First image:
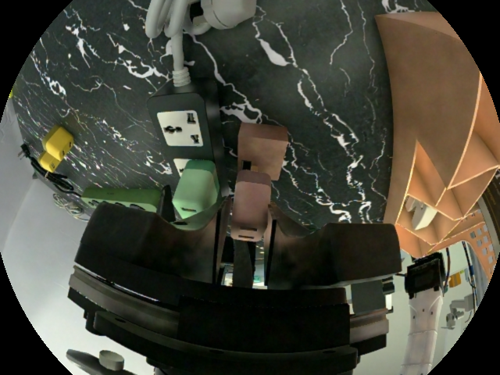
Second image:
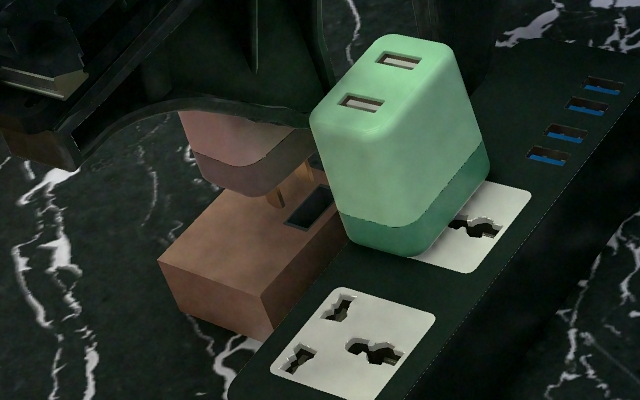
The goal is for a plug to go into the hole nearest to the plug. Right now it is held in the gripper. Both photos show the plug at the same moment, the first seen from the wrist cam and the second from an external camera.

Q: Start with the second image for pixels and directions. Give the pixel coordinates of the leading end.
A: (292, 193)
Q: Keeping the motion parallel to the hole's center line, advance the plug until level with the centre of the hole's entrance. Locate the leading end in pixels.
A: (294, 200)
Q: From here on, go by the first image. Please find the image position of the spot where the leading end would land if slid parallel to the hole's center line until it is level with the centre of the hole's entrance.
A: (253, 168)
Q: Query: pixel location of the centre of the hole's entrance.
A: (246, 167)
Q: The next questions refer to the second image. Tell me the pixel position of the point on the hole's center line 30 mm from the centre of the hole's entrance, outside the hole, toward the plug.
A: (284, 129)
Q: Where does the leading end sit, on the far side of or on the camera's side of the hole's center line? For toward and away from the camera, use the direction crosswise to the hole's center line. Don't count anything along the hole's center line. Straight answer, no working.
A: far side
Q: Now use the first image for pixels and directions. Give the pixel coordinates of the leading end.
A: (253, 170)
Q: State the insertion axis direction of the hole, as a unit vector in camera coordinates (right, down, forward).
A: [0.10, -0.79, 0.60]
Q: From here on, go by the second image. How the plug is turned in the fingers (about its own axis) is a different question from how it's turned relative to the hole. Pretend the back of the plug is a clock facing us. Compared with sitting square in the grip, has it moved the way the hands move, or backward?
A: It has moved the way the hands move, 6°.
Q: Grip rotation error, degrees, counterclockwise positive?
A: -6°
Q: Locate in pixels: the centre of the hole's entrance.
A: (313, 207)
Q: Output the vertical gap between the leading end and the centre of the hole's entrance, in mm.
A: 3.0 mm
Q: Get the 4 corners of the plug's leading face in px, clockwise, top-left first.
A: (268, 205), (300, 176), (315, 181), (283, 211)
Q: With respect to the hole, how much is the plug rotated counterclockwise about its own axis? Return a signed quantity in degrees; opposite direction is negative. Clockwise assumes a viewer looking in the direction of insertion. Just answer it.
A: -4
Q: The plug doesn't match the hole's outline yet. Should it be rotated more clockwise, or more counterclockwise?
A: It should be rotated more counterclockwise.
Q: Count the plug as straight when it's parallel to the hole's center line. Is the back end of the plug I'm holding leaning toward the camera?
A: No.
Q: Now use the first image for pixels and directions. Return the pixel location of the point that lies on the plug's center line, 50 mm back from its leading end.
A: (248, 220)
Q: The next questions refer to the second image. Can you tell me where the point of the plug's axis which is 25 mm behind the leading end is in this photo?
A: (267, 126)
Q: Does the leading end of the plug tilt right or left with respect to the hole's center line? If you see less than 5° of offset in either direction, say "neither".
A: neither
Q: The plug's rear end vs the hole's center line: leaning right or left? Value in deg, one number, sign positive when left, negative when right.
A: -1
